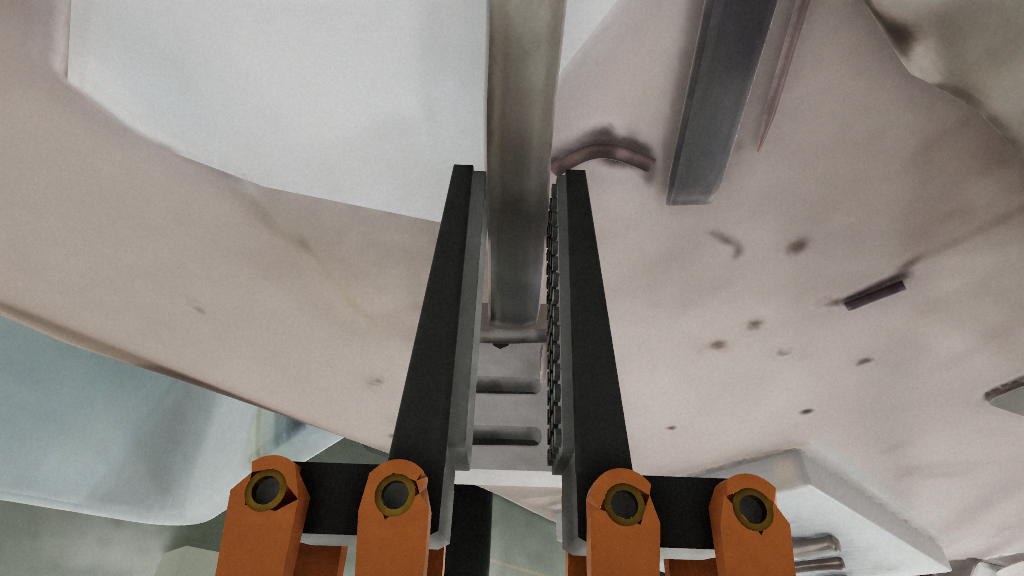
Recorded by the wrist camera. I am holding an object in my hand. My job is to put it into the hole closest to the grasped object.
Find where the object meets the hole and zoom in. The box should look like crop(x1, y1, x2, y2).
crop(250, 100, 620, 470)
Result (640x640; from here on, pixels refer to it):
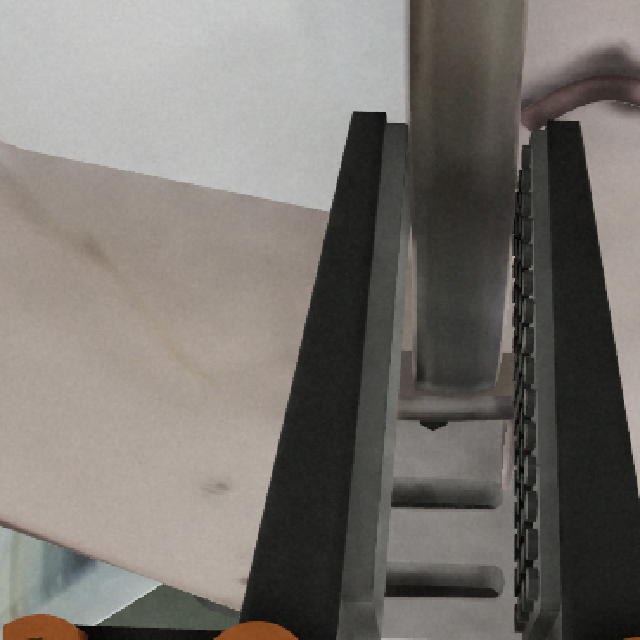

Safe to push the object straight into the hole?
No. Tilt the object's rear end 7° to the near side, pivoting on its leading end. Shift the object 2.9 mm left. Then push it straight in.
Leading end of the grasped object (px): (444, 486)
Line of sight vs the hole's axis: 29°
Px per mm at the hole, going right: 4.9
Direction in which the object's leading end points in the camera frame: [-0.03, 0.72, 0.69]
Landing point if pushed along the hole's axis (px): (444, 493)
